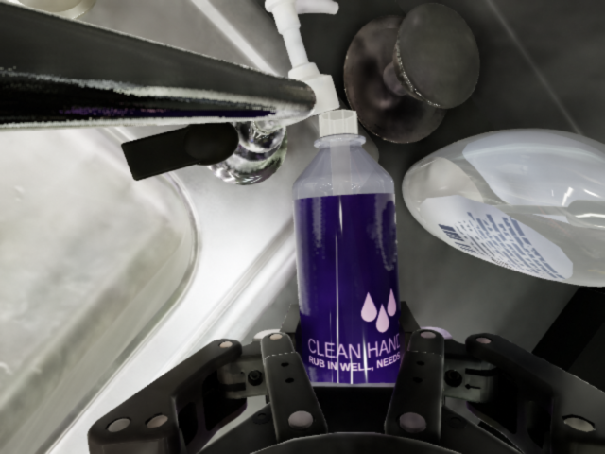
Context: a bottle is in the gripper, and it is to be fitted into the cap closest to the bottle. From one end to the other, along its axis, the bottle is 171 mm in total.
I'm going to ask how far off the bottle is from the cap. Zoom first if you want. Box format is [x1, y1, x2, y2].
[240, 20, 460, 240]
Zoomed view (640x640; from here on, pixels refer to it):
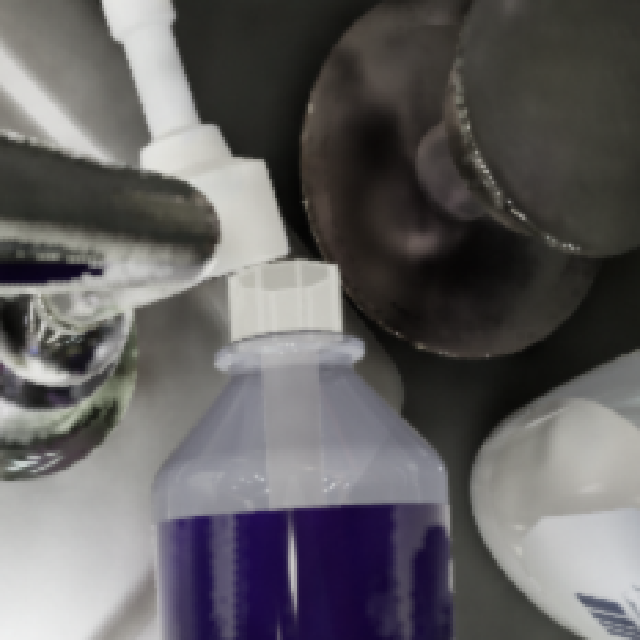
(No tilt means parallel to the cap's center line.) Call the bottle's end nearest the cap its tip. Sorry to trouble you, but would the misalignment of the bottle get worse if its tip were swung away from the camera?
Yes
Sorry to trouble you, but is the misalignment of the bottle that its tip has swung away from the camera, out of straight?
Yes
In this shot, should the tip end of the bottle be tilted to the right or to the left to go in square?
It should be tilted to the left.
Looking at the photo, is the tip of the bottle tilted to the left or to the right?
To the right.
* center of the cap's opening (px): (217, 277)
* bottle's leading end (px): (284, 277)
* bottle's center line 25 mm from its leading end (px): (293, 433)
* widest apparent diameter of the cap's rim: 126 px
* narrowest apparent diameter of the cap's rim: 3 px
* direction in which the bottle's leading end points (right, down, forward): [-0.06, -1.00, -0.03]
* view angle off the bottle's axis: 75 deg
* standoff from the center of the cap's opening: 0.32 cm
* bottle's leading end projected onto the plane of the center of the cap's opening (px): (279, 257)
